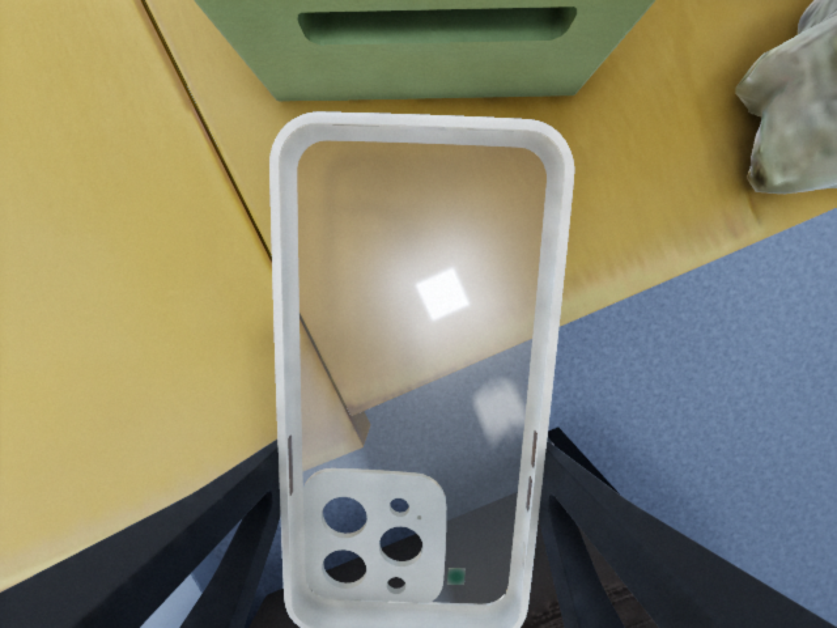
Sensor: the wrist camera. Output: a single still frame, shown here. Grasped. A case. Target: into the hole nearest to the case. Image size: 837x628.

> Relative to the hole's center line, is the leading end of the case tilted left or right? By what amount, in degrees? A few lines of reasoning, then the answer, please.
Leading end at (423, 118)
50 mm back along its center line: (416, 316)
If it were straight, that would be at (425, 318)
The difference has a component of 9.8 px left
At about 3.74 px/mm, that's 9.8 / 3.74 = 2.6 mm
Its back end leans asin(2.6 / 50) = 3° that way, so its leading end points right
Answer: Right, 3°
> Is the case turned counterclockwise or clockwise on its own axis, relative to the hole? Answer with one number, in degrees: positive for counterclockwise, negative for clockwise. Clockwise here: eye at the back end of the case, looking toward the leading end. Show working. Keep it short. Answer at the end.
Across its leading end, its midline runs from (300, 114) to (546, 122)
Matched to the hole, that would run from (300, 113) to (545, 122)
So it's rolled about 0°
Answer: 0
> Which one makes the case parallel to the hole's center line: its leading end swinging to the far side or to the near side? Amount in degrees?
Far side, 4°
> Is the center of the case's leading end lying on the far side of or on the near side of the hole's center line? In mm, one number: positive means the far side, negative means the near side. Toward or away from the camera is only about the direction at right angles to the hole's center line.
-20.6
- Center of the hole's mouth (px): (436, 27)
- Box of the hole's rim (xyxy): [293, 6, 581, 45]
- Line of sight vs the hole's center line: 57°
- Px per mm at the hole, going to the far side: 2.4
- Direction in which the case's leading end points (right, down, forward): [0.03, -0.98, -0.17]
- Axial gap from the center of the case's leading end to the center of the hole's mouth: 33.9 mm
